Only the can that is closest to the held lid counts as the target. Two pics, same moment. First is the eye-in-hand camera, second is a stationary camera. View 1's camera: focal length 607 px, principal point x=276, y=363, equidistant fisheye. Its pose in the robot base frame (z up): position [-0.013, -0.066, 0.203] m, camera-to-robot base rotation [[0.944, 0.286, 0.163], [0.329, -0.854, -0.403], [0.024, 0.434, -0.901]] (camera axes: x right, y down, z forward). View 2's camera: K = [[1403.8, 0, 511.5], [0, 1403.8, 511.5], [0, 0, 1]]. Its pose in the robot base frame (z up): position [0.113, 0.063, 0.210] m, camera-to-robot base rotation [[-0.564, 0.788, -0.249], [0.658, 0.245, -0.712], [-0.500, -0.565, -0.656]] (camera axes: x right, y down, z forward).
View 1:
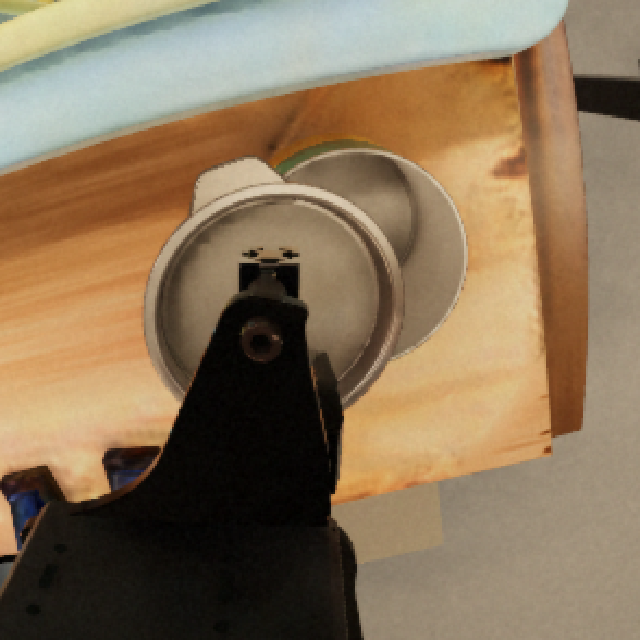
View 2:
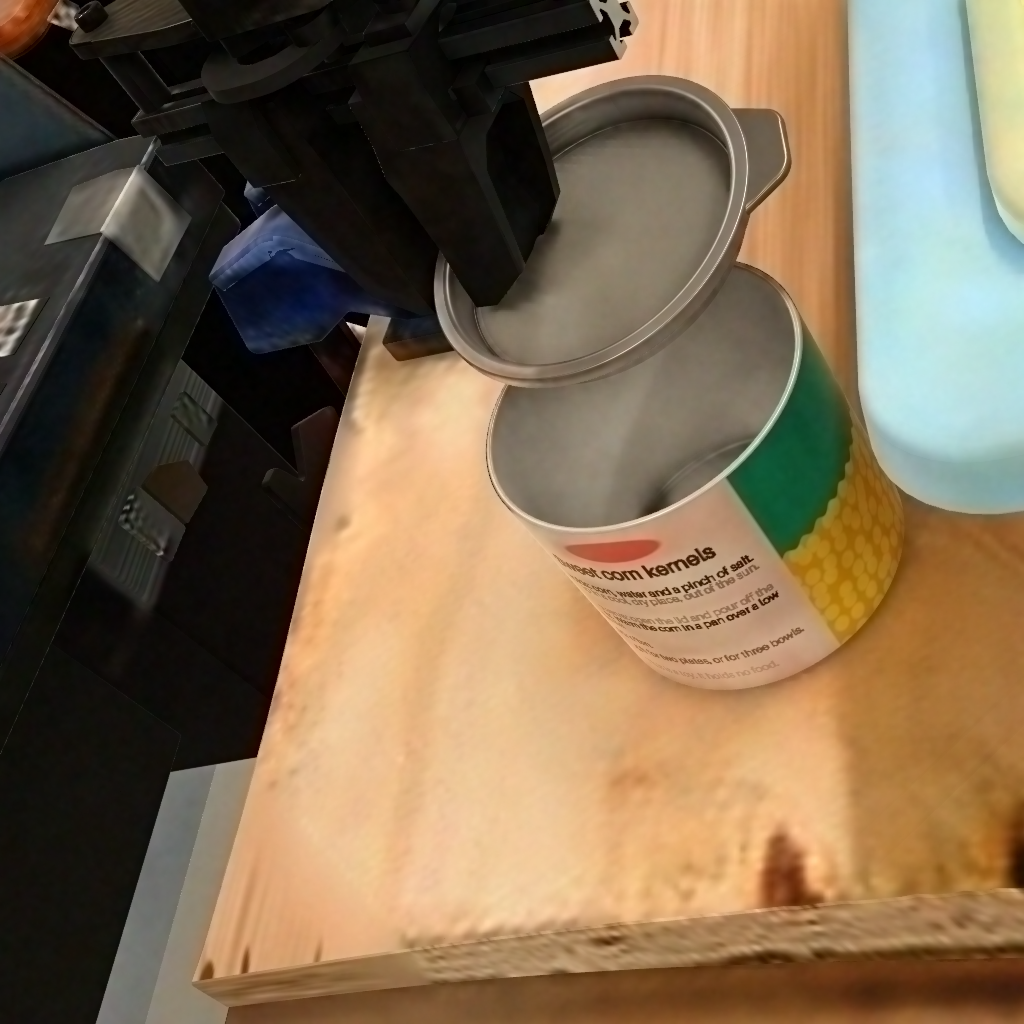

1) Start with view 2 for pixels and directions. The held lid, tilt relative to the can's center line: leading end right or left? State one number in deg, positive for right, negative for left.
+6

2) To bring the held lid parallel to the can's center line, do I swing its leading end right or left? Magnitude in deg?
Left, 6 degrees

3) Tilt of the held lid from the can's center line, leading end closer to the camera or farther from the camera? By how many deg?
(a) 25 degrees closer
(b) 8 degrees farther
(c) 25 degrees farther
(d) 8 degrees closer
b

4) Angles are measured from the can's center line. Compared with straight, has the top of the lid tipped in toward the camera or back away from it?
It has tipped 8 degrees in toward the camera.

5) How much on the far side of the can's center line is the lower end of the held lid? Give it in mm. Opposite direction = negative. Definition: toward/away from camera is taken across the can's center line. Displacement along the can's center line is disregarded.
+21

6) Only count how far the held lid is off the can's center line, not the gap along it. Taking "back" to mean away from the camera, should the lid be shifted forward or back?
forward

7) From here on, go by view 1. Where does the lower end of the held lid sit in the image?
x=272, y=305

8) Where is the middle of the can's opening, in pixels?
x=357, y=264

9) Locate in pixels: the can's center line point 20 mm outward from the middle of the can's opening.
x=370, y=289

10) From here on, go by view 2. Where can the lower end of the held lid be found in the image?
x=605, y=251

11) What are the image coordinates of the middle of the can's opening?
x=634, y=388

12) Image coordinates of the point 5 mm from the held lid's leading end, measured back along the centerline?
x=591, y=235

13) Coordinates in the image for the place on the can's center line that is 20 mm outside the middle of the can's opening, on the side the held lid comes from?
x=580, y=311

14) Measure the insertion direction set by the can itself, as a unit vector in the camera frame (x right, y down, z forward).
[0.50, 0.57, 0.66]

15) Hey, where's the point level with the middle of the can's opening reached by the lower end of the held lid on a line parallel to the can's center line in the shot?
x=635, y=295

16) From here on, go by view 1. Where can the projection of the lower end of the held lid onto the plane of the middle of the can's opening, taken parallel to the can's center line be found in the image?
x=271, y=290
